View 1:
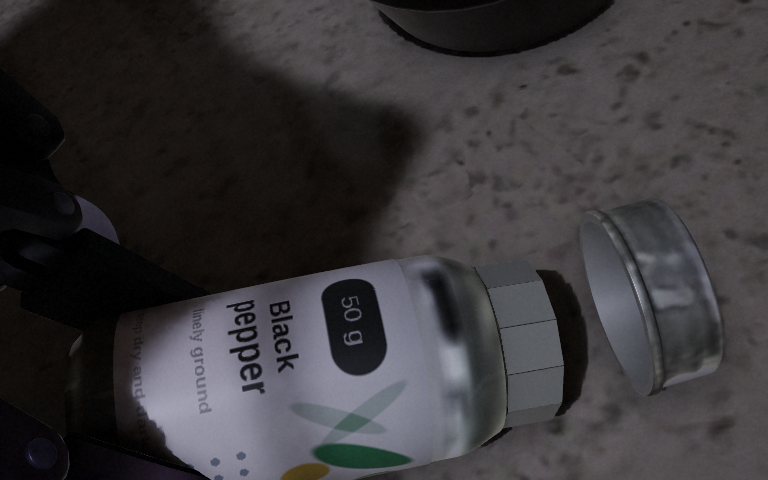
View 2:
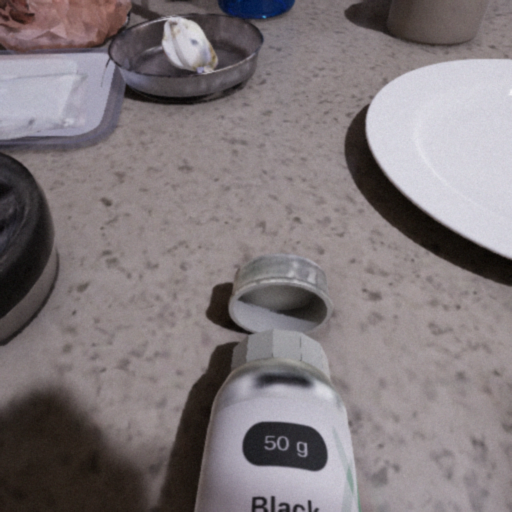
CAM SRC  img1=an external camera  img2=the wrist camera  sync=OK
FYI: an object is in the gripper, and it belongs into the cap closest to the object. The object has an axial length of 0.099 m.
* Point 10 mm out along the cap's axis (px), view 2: (279, 333)
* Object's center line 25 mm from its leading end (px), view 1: (425, 355)
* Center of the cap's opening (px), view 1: (614, 302)

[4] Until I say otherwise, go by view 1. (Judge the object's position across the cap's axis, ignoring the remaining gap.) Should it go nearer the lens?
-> Yes

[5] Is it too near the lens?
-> No
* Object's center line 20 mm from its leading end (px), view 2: (278, 410)

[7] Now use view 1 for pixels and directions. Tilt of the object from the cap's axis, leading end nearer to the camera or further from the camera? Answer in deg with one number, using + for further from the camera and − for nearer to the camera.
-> +10

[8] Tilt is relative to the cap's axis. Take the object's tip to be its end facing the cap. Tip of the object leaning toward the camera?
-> No
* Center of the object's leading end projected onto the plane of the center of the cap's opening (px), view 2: (278, 318)
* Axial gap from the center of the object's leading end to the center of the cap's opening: 19 mm
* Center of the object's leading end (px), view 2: (278, 361)
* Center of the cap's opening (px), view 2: (279, 311)
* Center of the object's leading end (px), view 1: (532, 337)
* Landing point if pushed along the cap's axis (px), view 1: (613, 314)
